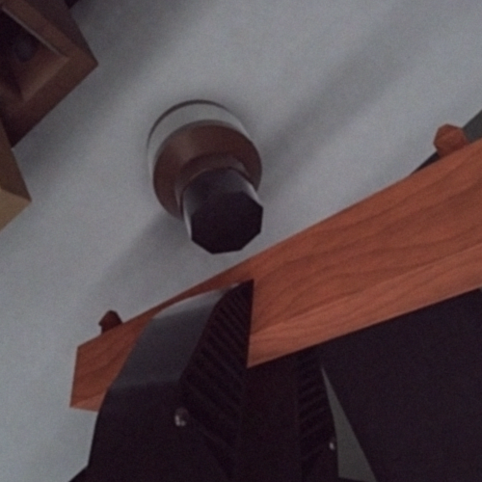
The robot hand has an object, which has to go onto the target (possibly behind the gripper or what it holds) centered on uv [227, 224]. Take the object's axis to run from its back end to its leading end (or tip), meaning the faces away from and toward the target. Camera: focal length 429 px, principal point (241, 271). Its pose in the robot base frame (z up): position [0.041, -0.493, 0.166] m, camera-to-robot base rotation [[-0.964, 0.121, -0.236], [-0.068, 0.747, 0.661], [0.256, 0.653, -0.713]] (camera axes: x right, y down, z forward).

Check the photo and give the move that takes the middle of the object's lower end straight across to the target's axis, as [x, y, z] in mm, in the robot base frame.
[-2.5, 9.6, 0.0]

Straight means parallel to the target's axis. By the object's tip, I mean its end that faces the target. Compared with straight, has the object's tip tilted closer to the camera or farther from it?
Closer to the camera.

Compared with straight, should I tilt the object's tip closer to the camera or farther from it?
Farther from the camera.

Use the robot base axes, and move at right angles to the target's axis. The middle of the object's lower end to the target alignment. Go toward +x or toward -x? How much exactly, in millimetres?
3 mm -x

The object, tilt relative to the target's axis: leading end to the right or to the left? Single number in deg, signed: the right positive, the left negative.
14

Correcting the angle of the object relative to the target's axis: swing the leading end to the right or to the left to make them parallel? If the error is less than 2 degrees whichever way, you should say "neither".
Left

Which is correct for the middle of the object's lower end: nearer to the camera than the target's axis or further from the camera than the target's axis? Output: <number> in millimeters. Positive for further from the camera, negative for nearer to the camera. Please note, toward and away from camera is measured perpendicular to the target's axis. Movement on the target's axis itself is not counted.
-10

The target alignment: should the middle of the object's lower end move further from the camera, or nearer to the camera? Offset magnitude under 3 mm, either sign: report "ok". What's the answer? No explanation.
Further

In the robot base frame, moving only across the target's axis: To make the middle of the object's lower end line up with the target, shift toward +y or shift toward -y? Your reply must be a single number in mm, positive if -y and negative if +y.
-10
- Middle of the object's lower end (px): (237, 242)
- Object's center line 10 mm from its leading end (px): (239, 266)
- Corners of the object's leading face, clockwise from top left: (105, 311), (447, 120), (452, 131), (114, 314)
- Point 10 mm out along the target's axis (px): (233, 239)
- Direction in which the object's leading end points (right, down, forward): [-0.08, -0.85, 0.52]
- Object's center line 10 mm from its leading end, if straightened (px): (244, 260)
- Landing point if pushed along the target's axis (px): (222, 205)
